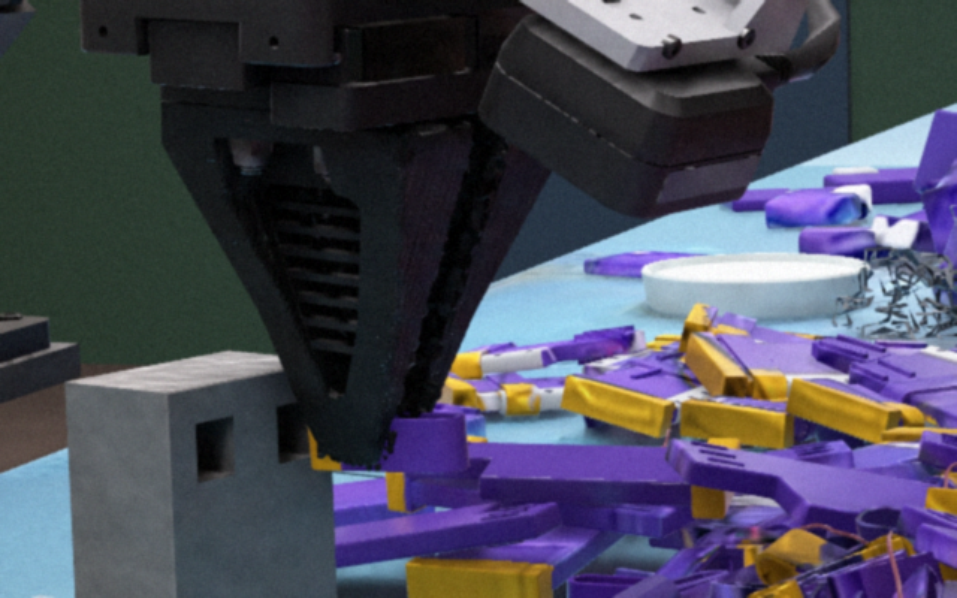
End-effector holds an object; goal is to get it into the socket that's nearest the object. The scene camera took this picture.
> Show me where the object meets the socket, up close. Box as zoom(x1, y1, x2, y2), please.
zoom(240, 310, 480, 550)
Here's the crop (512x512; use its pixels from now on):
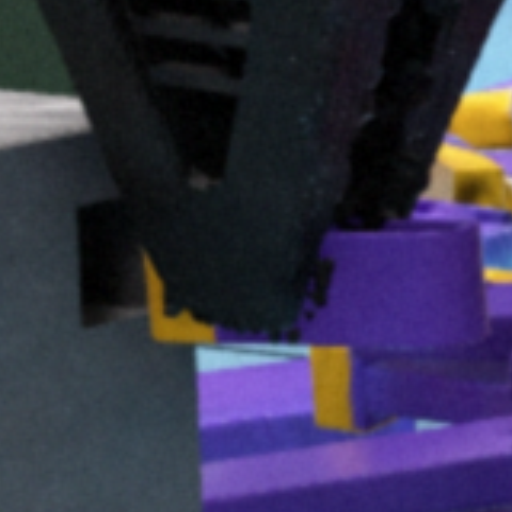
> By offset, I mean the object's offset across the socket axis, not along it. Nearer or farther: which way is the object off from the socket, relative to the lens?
Farther
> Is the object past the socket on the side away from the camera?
Yes
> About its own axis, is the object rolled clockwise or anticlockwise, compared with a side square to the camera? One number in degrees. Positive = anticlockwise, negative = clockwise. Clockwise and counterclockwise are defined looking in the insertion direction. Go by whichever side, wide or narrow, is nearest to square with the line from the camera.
11
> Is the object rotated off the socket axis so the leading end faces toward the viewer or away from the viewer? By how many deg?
1° away
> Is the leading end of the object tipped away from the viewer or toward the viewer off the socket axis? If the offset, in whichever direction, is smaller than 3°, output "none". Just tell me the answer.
none
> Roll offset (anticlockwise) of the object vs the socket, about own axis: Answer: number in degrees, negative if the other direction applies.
1
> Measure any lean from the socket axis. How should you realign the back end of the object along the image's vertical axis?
Tilt it down
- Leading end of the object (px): (159, 277)
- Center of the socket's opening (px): (117, 259)
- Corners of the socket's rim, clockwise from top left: (76, 206), (152, 190), (157, 311), (81, 329)
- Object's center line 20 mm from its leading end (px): (312, 281)
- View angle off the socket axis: 48°
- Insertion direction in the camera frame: [-0.78, -0.06, 0.63]
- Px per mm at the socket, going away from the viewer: 6.8
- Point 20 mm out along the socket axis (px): (270, 277)
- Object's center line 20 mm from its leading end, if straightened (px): (313, 295)
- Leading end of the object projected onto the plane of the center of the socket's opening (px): (134, 274)
